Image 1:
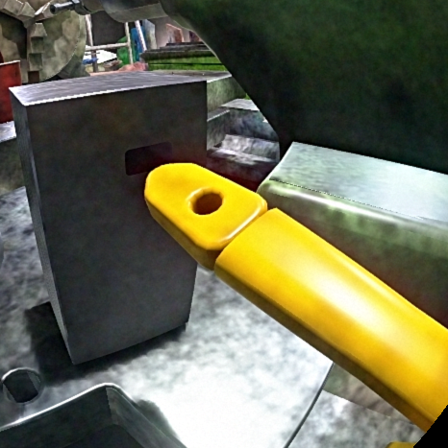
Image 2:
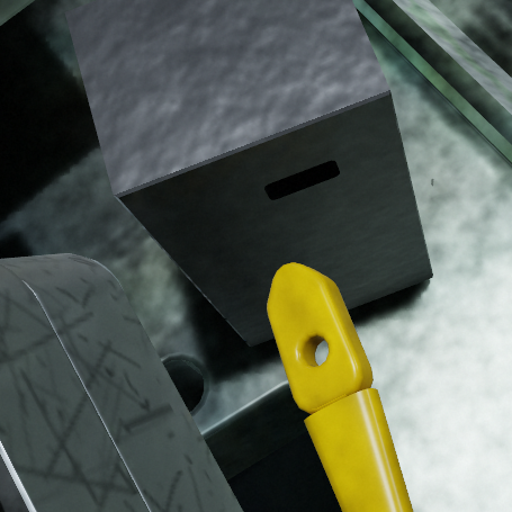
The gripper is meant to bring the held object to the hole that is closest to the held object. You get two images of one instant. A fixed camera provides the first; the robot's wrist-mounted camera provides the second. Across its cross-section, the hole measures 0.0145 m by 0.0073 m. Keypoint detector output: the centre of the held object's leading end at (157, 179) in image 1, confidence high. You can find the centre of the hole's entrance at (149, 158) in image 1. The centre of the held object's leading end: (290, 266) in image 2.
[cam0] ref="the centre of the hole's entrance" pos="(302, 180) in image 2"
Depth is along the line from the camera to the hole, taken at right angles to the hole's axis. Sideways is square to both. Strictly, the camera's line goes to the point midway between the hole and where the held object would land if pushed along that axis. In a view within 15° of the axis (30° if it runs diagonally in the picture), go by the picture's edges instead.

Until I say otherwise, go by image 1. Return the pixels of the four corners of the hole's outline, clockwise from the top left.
(124, 150), (171, 140), (171, 165), (125, 176)

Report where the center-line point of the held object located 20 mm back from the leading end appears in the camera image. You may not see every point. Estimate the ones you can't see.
(219, 222)

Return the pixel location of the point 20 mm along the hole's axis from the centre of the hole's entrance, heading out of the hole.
(193, 185)

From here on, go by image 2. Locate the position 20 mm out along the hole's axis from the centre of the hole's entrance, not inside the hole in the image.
(335, 272)

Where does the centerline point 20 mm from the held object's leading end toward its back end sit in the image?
(326, 367)

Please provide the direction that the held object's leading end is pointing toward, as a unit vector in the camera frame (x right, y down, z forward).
[-0.34, -0.84, 0.42]

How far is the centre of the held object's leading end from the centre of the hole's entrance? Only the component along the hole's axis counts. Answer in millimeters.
16.6 mm

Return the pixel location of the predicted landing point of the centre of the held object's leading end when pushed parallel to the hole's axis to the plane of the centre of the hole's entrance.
(264, 189)

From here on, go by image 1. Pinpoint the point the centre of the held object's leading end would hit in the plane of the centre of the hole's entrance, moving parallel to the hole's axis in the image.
(124, 156)

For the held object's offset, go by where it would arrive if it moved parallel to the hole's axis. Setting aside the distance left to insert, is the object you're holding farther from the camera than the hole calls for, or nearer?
Nearer

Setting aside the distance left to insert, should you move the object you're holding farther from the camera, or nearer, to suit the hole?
Farther

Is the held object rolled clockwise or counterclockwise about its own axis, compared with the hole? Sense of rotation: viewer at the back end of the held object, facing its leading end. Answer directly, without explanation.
Counterclockwise

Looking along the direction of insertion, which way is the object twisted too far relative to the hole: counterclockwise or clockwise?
counterclockwise

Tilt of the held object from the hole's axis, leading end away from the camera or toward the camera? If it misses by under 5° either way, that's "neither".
neither

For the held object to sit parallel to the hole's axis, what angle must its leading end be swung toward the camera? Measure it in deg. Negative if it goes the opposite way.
-0.9

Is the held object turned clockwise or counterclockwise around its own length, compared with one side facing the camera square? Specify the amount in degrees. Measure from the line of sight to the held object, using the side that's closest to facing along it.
28.6° clockwise
